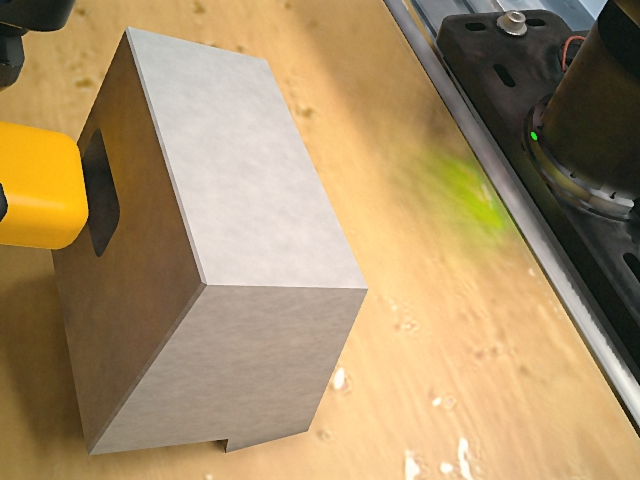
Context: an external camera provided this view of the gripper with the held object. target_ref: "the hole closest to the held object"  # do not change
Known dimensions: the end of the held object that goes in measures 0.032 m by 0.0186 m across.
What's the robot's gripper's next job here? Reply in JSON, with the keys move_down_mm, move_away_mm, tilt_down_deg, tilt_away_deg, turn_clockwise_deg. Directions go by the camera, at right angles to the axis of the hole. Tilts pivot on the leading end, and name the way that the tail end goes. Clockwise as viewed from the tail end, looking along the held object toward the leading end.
{"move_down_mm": -0.8, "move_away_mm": 0.3, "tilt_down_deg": 3, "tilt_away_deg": 2, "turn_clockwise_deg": -4}

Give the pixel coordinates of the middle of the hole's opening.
[97, 192]

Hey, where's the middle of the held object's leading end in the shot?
[78, 193]

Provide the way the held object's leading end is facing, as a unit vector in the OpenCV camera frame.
[0.78, 0.11, 0.62]

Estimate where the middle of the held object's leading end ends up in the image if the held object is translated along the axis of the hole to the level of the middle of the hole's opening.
[97, 195]

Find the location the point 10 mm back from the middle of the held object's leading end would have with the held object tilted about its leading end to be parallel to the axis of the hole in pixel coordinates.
[38, 189]

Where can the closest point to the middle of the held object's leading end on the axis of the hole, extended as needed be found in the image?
[78, 190]
